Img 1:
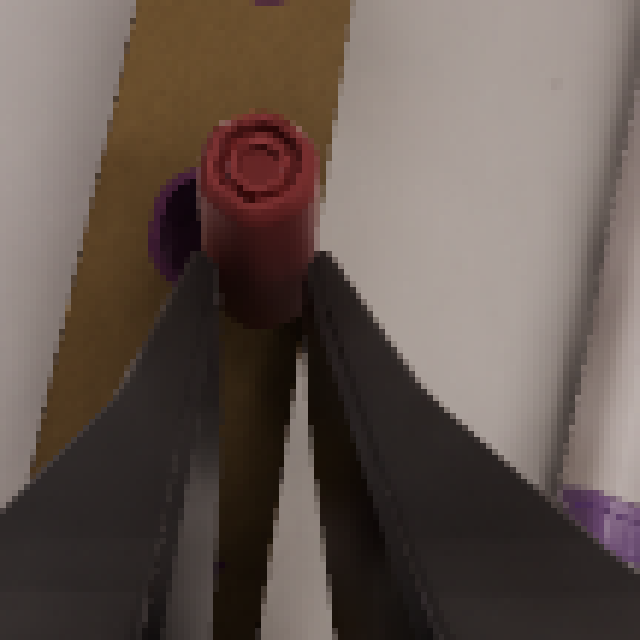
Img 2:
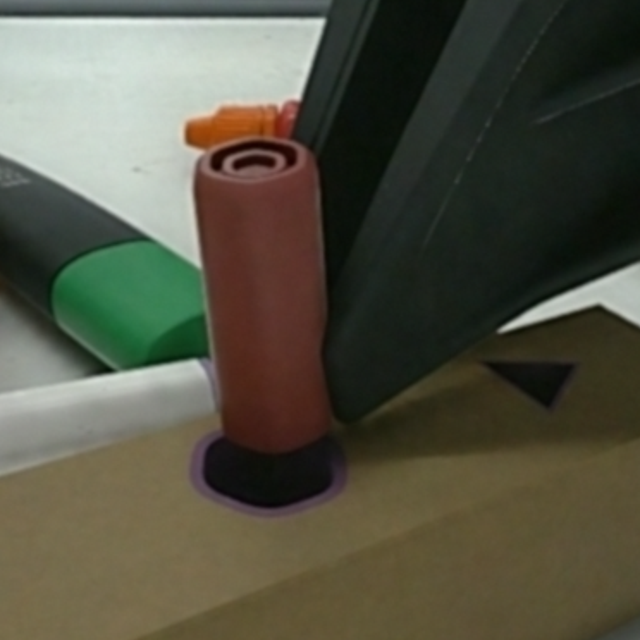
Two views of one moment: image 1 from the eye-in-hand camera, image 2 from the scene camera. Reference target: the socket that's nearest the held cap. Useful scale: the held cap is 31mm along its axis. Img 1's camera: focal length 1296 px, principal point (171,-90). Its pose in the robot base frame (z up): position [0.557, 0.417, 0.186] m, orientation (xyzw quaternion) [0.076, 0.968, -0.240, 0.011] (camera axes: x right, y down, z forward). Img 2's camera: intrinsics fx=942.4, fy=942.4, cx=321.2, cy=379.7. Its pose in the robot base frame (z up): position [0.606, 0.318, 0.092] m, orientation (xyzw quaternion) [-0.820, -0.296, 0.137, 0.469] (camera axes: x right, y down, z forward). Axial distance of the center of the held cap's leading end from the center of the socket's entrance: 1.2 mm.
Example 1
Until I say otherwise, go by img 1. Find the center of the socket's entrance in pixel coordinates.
(219,231)
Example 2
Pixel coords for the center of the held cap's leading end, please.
(261,275)
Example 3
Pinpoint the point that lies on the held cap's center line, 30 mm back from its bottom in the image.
(258,163)
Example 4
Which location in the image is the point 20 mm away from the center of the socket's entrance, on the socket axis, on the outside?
(214,184)
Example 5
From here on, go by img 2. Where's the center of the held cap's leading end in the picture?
(277,417)
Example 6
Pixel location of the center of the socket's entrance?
(268,464)
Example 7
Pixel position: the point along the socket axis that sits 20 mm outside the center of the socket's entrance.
(273,292)
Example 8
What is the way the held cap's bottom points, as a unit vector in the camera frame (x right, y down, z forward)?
[0.04, 0.80, 0.61]
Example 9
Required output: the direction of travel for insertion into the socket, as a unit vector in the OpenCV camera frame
[-0.05, 0.85, 0.52]
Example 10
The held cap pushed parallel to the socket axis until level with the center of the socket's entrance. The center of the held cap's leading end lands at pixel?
(276,426)
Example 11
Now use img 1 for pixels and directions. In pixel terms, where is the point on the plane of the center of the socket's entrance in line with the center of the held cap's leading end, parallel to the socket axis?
(261,277)
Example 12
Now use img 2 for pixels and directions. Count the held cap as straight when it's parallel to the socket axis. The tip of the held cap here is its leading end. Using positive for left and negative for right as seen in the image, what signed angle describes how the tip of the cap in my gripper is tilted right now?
-6°
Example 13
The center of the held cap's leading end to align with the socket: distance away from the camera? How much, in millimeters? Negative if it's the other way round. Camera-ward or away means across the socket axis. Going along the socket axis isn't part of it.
-7
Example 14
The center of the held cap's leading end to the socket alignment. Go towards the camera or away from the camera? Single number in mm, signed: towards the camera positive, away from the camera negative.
7
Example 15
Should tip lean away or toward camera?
toward
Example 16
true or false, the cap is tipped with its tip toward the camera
false
